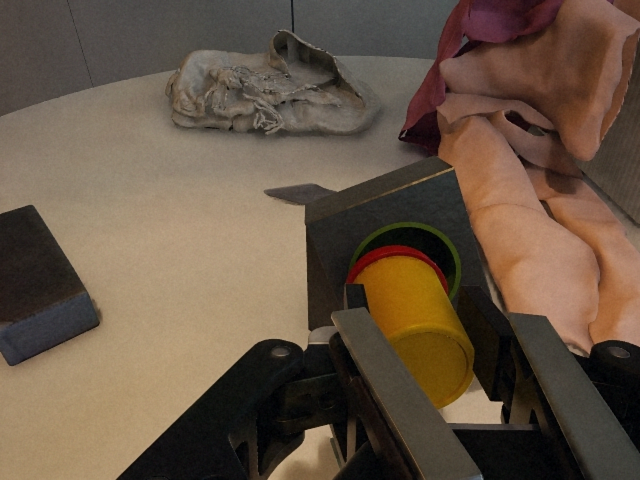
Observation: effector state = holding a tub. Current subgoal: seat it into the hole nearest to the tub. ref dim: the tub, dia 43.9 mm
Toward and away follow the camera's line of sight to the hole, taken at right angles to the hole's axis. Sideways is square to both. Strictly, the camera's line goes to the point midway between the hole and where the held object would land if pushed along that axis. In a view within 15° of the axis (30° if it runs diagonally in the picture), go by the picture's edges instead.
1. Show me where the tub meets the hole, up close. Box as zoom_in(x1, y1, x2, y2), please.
zoom_in(300, 180, 550, 430)
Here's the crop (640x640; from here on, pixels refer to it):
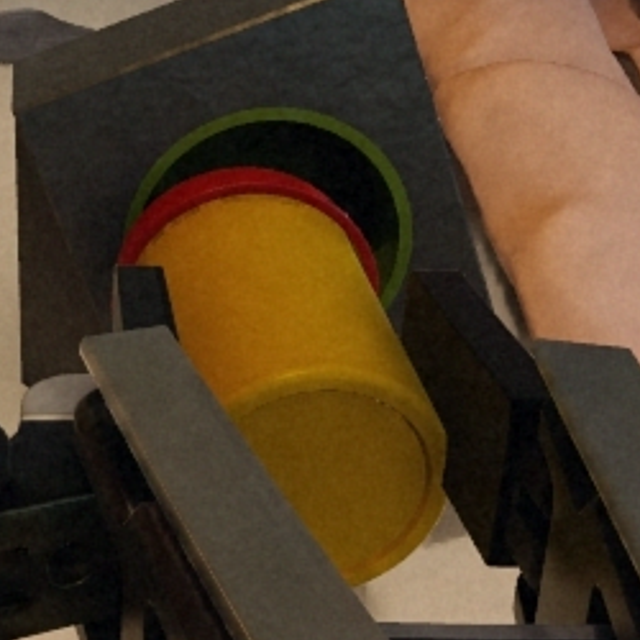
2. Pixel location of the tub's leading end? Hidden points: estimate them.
(235, 278)
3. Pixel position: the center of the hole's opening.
(267, 246)
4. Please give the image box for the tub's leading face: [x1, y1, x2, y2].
[113, 165, 357, 382]
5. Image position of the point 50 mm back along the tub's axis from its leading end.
(302, 457)
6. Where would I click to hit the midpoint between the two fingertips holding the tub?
(283, 330)
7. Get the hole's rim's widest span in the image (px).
267 px
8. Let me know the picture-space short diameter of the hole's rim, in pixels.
239 px
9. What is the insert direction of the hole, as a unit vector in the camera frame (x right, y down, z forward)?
[-0.02, -0.32, 0.95]
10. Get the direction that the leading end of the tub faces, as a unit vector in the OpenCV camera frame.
[-0.03, -0.38, 0.92]
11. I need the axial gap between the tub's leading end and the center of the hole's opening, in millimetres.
1.9 mm
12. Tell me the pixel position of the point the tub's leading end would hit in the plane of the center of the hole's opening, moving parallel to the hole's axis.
(233, 273)
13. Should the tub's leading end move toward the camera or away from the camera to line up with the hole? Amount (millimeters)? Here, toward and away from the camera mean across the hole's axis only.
toward, 2.3 mm
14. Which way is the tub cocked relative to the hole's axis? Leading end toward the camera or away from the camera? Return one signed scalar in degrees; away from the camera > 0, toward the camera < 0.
-3.6
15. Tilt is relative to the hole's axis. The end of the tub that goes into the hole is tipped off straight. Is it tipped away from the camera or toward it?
toward
